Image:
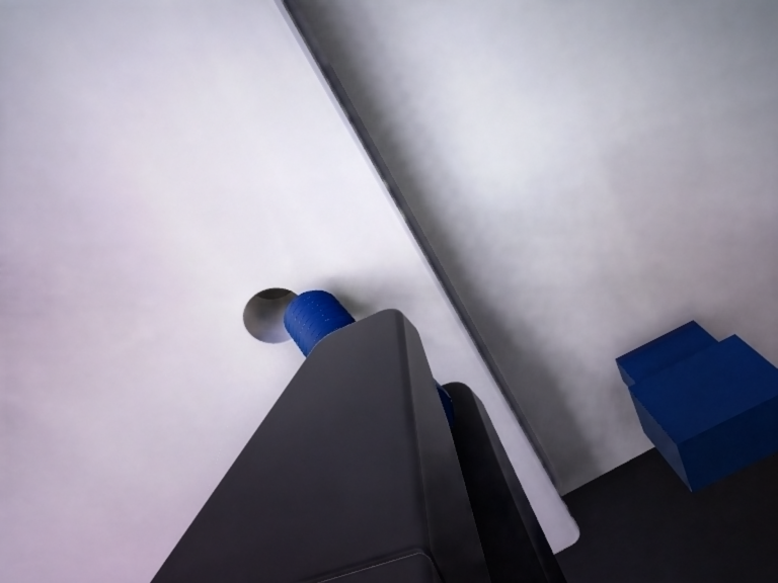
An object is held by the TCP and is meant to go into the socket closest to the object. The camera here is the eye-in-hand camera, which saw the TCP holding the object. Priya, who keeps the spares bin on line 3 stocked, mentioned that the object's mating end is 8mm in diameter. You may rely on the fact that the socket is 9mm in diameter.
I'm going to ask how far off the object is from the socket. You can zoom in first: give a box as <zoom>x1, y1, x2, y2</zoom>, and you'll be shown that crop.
<zoom>180, 180, 400, 400</zoom>
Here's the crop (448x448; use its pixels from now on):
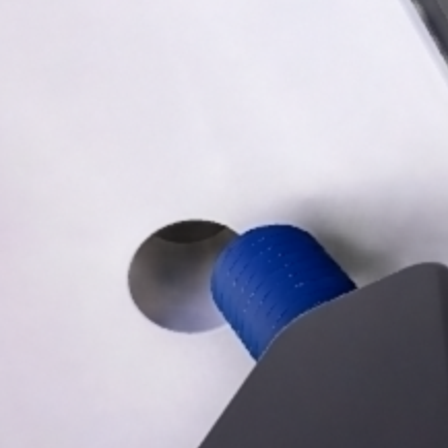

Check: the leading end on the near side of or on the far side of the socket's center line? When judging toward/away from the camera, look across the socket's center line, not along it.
Near side

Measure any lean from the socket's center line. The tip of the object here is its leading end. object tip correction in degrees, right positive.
15

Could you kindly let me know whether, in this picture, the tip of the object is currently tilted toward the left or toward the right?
The tip is tilted toward the left.

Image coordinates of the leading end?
(266, 272)

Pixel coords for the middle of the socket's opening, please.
(194, 278)

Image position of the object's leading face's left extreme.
(209, 289)

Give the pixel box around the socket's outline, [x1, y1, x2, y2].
[130, 222, 258, 332]

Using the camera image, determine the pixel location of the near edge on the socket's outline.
(185, 222)

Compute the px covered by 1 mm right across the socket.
14.3

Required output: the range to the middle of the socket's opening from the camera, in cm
10.3 cm

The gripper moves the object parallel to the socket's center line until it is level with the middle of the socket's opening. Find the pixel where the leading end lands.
(261, 247)

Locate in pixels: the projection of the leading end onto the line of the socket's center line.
(197, 304)

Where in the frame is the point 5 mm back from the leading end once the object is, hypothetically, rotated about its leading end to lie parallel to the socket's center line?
(273, 309)
